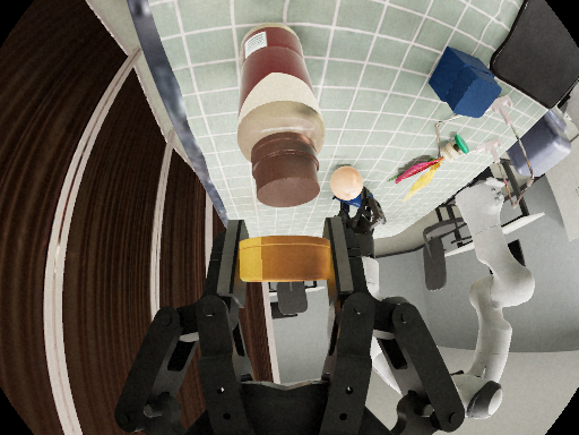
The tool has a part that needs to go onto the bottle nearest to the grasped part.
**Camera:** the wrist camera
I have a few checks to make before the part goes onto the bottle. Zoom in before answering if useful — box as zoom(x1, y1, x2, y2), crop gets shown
zoom(170, 90, 400, 320)
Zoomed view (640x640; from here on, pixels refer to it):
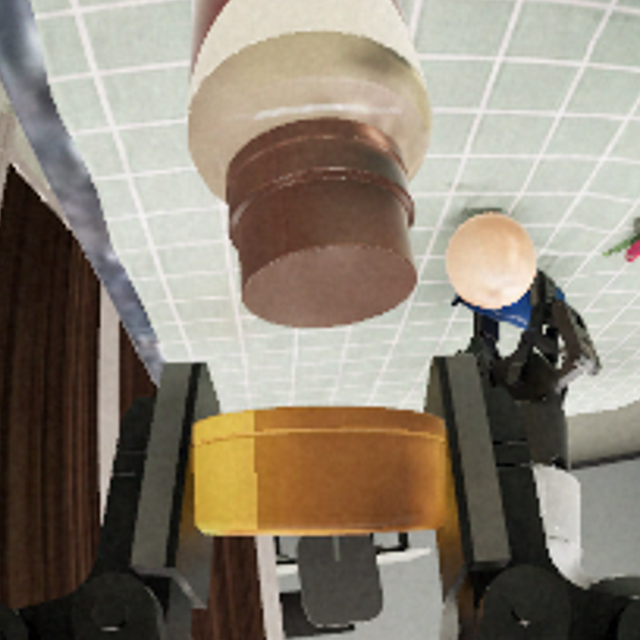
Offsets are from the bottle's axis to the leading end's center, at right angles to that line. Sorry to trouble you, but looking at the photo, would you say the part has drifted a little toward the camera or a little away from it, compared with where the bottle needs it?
toward
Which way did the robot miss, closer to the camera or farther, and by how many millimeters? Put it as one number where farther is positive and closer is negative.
-12 mm
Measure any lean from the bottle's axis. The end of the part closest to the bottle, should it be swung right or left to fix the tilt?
It should be swung left.
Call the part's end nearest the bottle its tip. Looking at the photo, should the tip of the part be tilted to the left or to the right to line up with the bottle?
To the left.
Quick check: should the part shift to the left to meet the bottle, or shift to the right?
It should shift to the right.
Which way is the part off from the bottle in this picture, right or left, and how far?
Left, 5 mm
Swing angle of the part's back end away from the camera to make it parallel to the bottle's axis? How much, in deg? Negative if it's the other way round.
-6
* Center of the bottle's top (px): (330, 293)
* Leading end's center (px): (319, 428)
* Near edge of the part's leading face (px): (311, 404)
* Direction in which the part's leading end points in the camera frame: [-0.02, -0.96, 0.26]
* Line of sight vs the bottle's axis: 63 degrees
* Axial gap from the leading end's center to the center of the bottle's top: 30 mm
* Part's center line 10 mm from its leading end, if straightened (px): (326, 490)
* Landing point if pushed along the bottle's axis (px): (300, 266)
